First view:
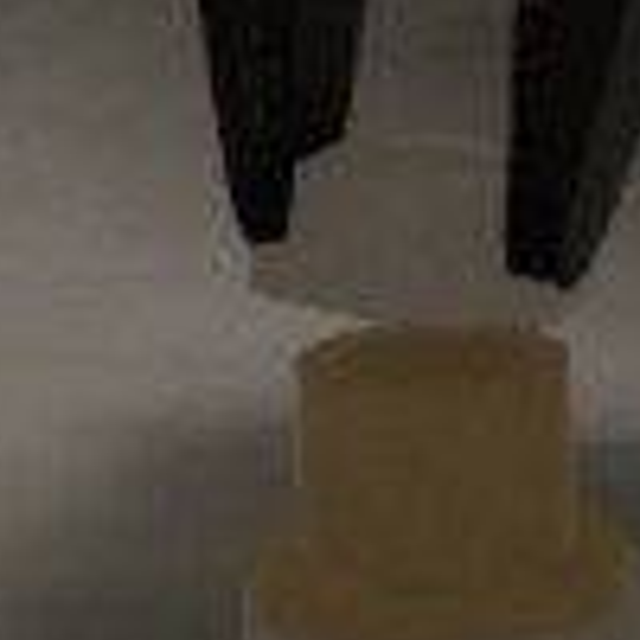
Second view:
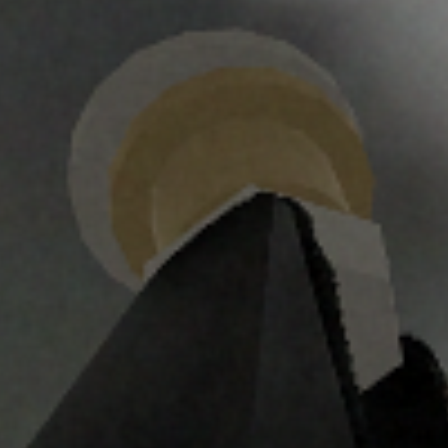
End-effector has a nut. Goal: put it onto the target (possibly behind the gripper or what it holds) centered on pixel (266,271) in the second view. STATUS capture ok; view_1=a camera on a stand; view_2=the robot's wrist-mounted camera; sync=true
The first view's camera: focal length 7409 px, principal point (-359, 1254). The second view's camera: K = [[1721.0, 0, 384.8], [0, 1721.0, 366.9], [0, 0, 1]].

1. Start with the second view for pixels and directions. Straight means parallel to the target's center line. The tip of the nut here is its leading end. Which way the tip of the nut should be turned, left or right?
It should be turned to the left.
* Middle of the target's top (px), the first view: (431, 356)
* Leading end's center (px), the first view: (421, 297)
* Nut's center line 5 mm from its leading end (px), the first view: (433, 159)
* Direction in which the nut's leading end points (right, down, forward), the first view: [-0.05, 0.96, 0.29]
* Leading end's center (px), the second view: (275, 301)
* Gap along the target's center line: 2.1 mm
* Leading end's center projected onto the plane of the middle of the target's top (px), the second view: (267, 278)
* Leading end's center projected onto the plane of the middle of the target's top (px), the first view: (423, 354)
